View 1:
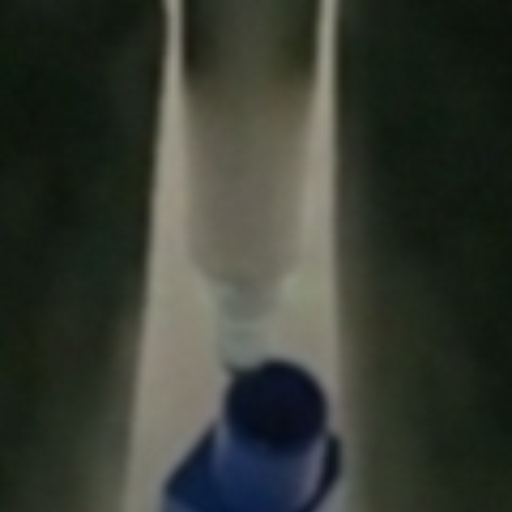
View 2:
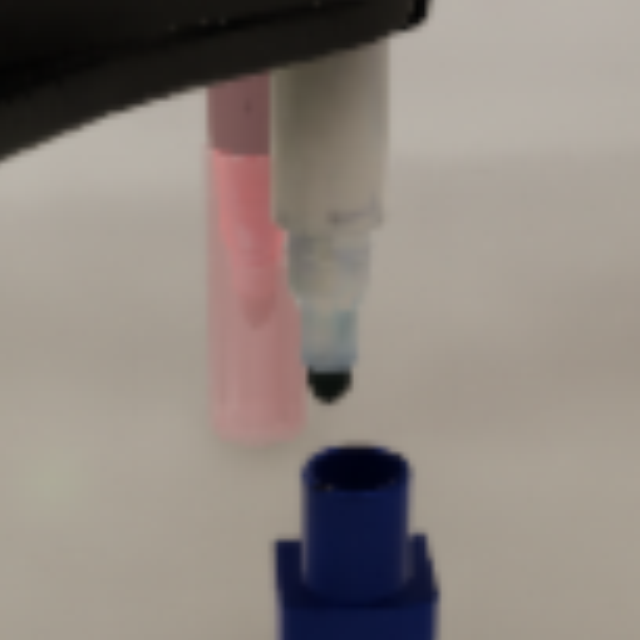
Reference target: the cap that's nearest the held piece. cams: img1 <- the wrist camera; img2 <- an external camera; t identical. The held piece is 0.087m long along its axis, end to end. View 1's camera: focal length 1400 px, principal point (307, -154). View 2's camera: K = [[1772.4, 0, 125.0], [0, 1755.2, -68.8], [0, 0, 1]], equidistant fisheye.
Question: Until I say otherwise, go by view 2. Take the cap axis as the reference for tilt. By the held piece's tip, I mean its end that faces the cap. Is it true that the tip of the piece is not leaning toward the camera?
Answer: No
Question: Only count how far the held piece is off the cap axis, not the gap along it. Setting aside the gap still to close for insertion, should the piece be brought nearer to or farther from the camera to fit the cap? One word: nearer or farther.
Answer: nearer
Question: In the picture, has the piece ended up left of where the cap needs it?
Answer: Yes
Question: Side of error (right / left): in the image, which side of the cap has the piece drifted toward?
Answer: Left
